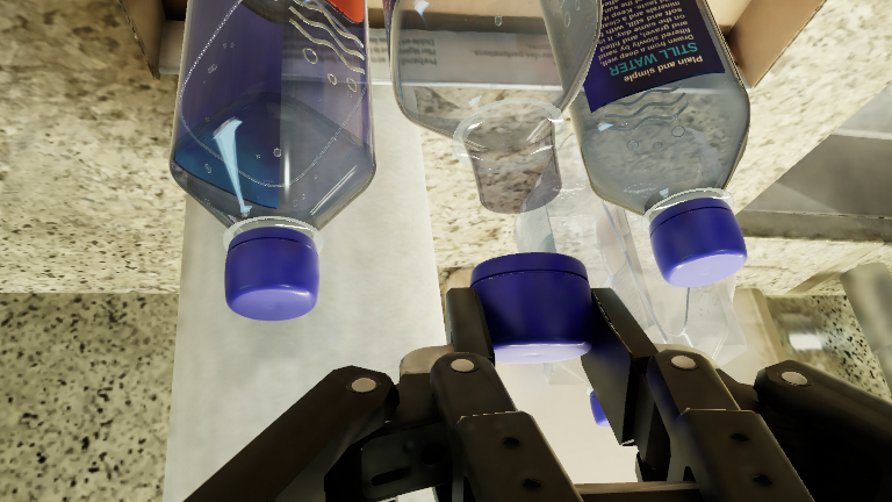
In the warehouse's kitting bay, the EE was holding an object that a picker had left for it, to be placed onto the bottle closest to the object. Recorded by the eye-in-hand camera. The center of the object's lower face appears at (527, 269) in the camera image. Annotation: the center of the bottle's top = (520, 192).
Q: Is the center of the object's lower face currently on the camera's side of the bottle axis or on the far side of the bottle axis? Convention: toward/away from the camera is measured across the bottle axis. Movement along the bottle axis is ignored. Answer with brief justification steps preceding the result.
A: Leading end at (527, 269), bottle at (520, 192)
Gap along the axis ≈ 24.7 mm
Pushed straight on, it lands at (511, 189)
Its miss has a component of 4.8 px towards the camera
Scale that way ≈ 1.95 px/mm
Offset = 4.8 / 1.95 = 2.5 mm
Answer: camera's side

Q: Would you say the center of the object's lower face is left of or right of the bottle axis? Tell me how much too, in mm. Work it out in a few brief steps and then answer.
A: Leading end at (527, 269), bottle at (520, 192)
Gap along the axis ≈ 24.7 mm
Pushed straight on, it lands at (511, 189)
Its miss has a component of 8.1 px left
Scale that way ≈ 3.68 px/mm
Offset = 8.1 / 3.68 = 2.2 mm
Answer: 2.2 mm left

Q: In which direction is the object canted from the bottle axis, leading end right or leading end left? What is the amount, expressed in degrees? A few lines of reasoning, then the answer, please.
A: Leading end at (527, 269)
20 mm back along its center line: (532, 347)
If it were straight, that would be at (542, 343)
The difference has a component of 10.8 px left
At about 4.14 px/mm, that's 10.8 / 4.14 = 2.6 mm
Its rear end leans asin(2.6 / 20) = 7° that way, so its leading end points right
Answer: 7 deg right

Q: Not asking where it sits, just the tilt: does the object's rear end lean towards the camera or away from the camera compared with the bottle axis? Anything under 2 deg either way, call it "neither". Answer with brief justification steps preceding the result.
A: If it were straight, the object would be seen about 65° from end-on
It's seen about 73° from end-on
Its rear end leans 73 - 65 = 8° away from the camera, so its leading end points towards the camera
Answer: away

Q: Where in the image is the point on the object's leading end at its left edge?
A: (470, 273)

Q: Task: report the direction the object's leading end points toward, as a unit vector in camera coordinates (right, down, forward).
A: [-0.02, -0.95, 0.32]
